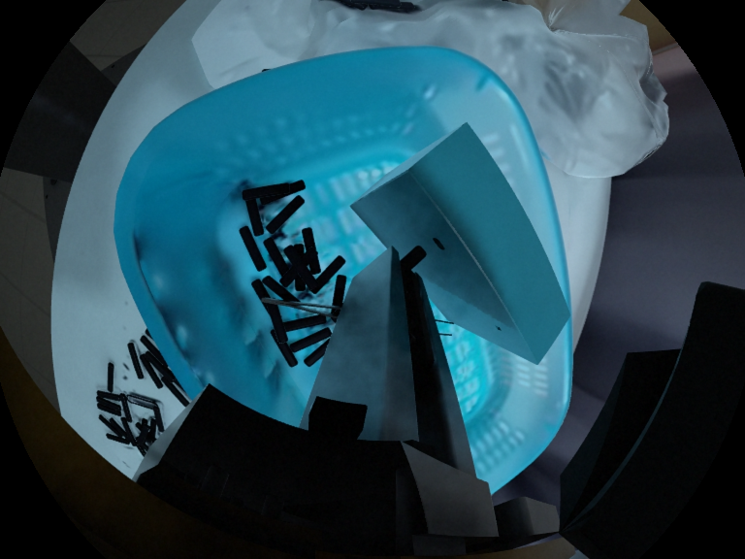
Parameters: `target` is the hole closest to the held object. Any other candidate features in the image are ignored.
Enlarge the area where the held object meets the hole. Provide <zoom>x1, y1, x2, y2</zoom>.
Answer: <zoom>390, 190, 490, 290</zoom>
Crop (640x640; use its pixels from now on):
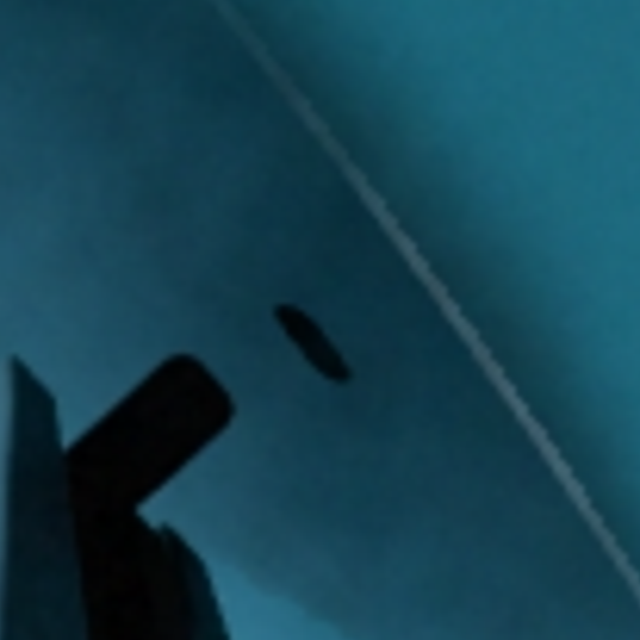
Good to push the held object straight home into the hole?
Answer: No. Tilt the held object's rear end 4 degrees right and 15 degrees towards the camera, pivoting on its leading end. Shift the held object 2.8 mm right. Then slide it straight in.
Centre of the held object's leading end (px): [214, 376]
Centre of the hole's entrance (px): [313, 344]
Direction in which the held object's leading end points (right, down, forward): [0.73, -0.67, -0.15]
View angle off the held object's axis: 86 degrees
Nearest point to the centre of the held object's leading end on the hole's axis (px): [250, 409]
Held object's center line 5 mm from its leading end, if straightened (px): [155, 436]
